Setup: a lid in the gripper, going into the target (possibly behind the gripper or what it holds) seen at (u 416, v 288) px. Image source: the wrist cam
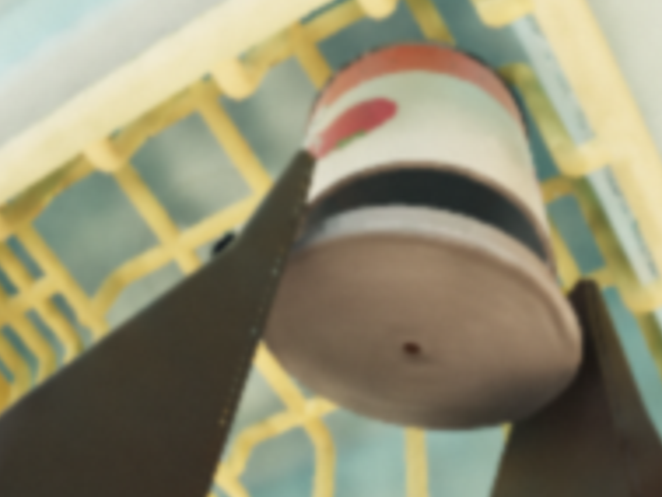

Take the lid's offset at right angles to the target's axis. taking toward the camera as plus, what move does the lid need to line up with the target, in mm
-5 mm
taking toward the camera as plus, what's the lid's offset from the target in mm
+5 mm
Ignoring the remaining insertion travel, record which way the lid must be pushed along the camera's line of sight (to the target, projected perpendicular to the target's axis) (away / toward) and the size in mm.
Away, 5 mm
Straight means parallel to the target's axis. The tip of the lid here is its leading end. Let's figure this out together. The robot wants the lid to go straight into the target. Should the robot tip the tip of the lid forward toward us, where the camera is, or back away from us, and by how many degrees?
Back away from us, 19 degrees.
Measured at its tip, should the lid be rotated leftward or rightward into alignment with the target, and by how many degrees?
Leftward, 10°
